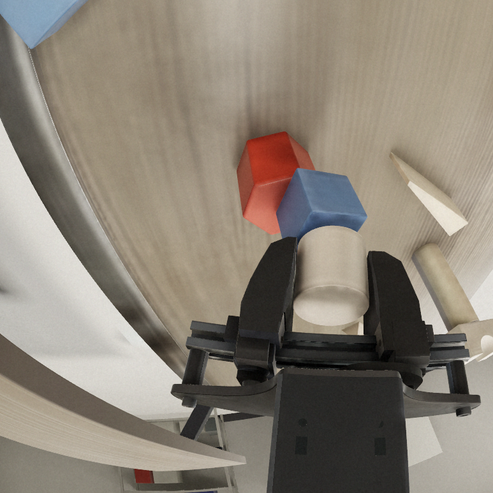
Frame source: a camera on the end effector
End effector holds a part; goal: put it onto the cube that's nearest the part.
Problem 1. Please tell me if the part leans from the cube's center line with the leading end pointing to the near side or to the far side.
far side
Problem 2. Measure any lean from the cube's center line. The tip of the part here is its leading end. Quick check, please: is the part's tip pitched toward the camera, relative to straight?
No
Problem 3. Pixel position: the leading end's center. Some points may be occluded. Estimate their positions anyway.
[331, 249]
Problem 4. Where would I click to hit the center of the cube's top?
[327, 238]
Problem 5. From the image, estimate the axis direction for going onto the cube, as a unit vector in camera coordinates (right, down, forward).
[-0.26, -0.68, 0.69]
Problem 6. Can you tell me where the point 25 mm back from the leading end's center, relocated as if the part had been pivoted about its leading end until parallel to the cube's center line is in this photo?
[350, 298]
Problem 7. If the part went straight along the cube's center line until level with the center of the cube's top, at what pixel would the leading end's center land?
[327, 237]
